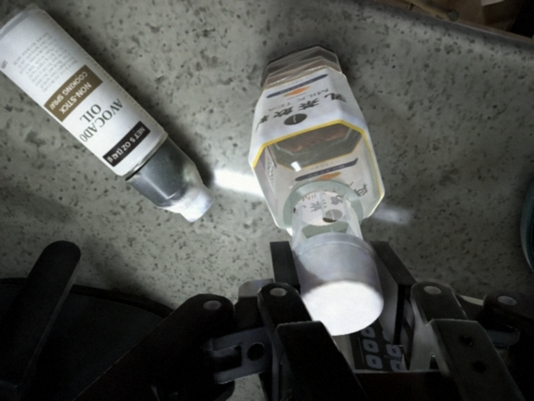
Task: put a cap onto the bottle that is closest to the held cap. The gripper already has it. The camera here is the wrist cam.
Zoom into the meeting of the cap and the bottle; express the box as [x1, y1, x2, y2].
[250, 190, 420, 360]
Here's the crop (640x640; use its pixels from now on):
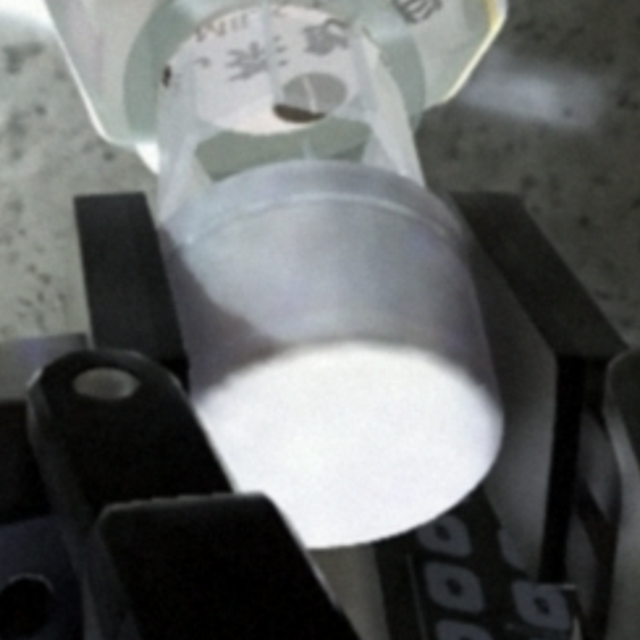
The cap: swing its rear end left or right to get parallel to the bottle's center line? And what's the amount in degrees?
Left, 1°
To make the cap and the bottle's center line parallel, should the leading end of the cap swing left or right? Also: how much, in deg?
Right, 1°
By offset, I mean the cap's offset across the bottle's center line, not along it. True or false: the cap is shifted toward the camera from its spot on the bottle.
False
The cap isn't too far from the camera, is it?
Yes, it is.
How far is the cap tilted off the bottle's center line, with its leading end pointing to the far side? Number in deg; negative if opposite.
-12
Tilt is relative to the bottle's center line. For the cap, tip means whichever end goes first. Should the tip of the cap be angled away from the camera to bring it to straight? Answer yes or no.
yes
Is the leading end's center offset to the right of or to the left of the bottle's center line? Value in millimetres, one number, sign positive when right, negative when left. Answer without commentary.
0.1
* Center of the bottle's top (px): [290, 204]
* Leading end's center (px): [301, 268]
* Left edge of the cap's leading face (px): [140, 291]
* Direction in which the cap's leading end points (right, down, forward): [-0.03, -0.67, 0.74]
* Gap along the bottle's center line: 6.2 mm
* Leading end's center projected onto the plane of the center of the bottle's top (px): [295, 230]
